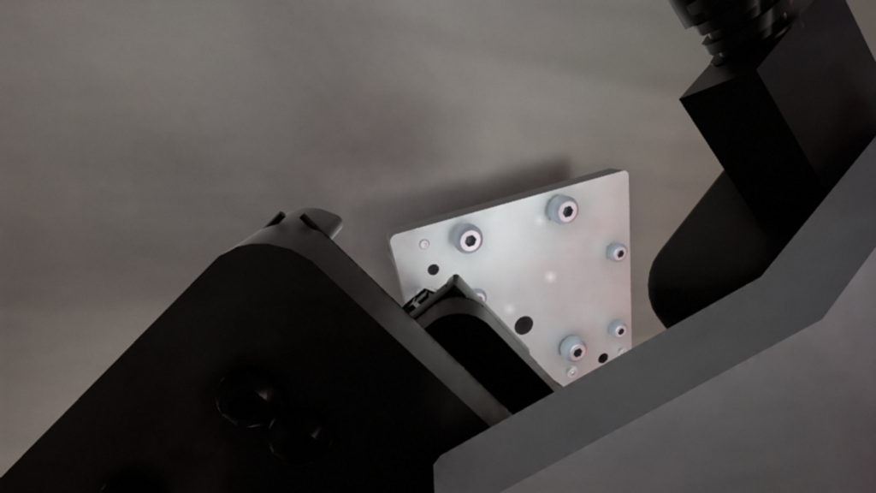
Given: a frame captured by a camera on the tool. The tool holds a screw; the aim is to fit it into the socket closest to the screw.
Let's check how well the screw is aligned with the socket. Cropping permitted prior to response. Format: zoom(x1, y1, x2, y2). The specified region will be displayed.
zoom(380, 240, 480, 340)
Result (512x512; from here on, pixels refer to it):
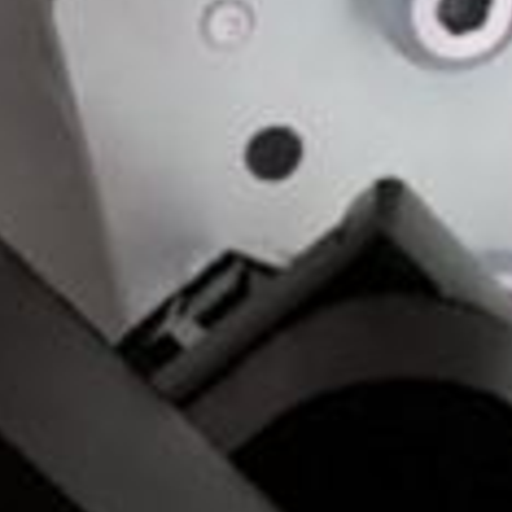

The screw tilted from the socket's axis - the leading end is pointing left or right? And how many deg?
Hard to tell from this view: somewhere between 3° left and 49° right. A closer look or another angle would help.

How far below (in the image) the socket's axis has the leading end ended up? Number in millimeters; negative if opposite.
9

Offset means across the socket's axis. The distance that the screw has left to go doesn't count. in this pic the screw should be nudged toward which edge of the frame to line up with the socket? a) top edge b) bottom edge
a

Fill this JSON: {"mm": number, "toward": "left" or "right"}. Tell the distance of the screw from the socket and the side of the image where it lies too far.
{"mm": 6, "toward": "left"}

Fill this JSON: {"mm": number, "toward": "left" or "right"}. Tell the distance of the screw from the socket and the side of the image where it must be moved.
{"mm": 6, "toward": "right"}

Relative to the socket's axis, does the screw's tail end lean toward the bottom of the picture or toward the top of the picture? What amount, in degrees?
Can't tell exactly from this view: somewhere between 42° up and 10° down. I'd look again from closer, or from another side.

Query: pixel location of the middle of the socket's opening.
(274, 153)

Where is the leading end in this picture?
(210, 263)

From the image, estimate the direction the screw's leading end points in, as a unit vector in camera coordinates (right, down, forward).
[-0.18, -0.15, 0.97]

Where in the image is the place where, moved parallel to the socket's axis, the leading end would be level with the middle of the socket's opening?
(207, 257)
